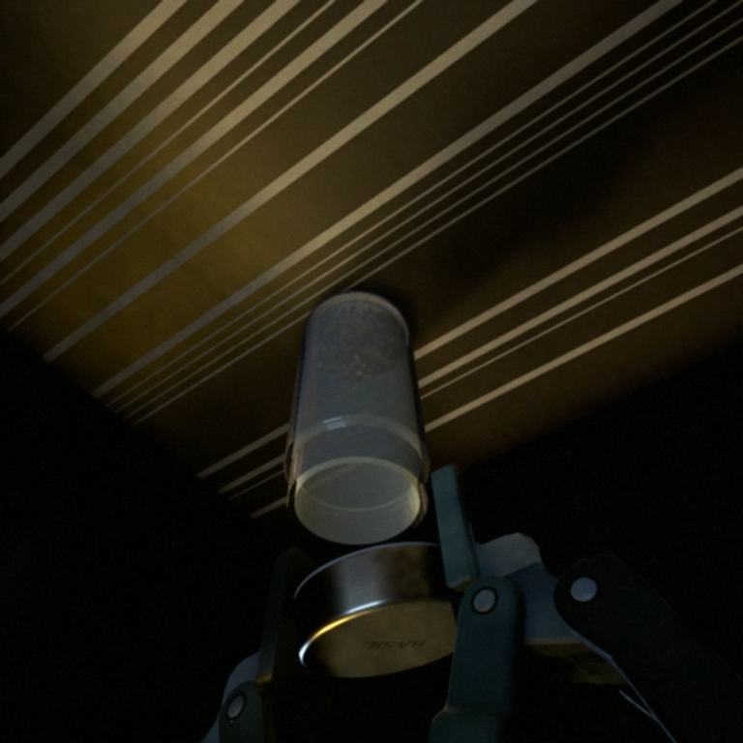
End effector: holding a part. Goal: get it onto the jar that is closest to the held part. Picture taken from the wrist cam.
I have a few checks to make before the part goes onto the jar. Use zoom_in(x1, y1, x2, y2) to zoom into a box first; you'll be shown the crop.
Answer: zoom_in(230, 320, 540, 630)
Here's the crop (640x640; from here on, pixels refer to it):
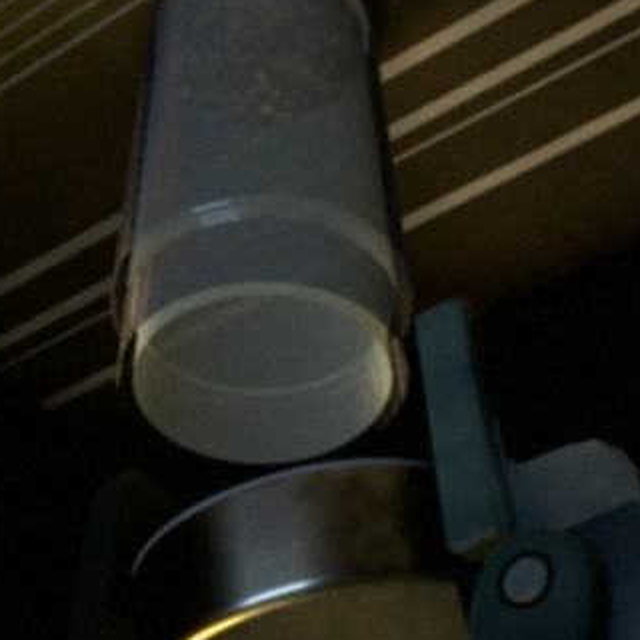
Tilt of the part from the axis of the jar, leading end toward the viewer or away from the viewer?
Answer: toward
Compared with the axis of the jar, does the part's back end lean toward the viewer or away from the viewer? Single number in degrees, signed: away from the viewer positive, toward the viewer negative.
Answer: 8
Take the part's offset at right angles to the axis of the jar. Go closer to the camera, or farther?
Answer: Closer.
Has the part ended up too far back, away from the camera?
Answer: Yes
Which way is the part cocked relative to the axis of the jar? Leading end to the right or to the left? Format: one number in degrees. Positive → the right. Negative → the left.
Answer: -9
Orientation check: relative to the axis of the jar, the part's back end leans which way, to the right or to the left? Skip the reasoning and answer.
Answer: right
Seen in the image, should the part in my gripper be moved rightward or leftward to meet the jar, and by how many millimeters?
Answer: Leftward, 6.3 mm
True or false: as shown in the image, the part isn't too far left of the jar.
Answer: True
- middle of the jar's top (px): (262, 317)
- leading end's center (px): (315, 551)
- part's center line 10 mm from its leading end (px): (332, 635)
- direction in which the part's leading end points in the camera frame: [-0.18, -0.70, 0.69]
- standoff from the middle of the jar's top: 35.5 mm
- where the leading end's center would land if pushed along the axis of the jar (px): (306, 330)
